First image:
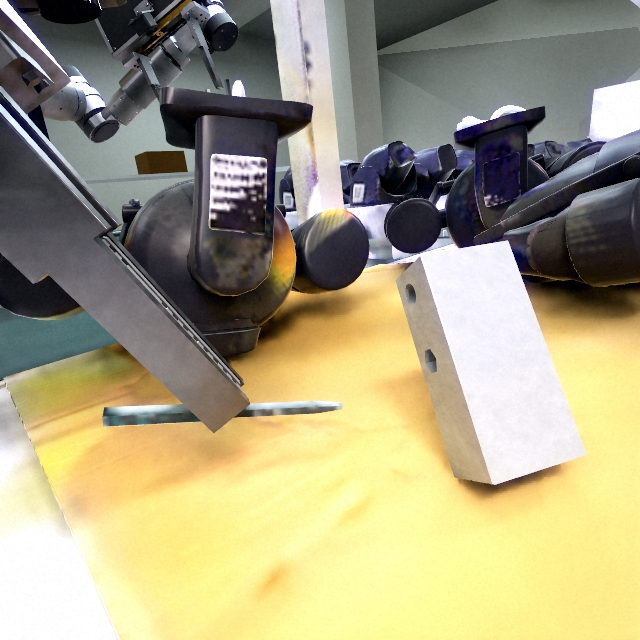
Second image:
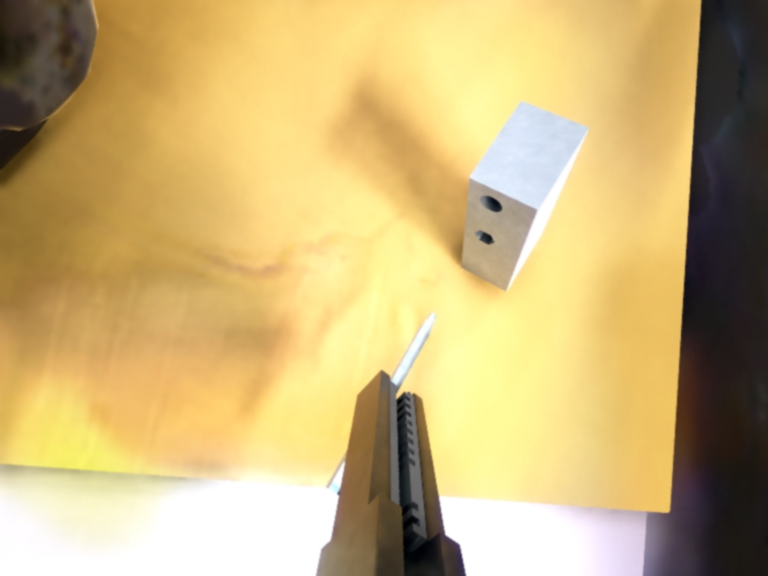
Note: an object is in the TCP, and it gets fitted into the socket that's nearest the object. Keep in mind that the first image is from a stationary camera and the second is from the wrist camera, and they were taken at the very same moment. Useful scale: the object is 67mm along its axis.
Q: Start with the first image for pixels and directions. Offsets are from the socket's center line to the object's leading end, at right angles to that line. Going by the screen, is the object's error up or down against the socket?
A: The error is down on the screen.
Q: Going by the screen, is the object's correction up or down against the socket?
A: The correction is up on the screen.
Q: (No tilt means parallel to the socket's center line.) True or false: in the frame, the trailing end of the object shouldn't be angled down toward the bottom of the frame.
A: False
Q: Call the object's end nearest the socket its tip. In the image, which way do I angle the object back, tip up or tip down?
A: Tip up
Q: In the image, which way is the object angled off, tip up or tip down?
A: Tip down
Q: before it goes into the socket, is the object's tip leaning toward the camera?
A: no
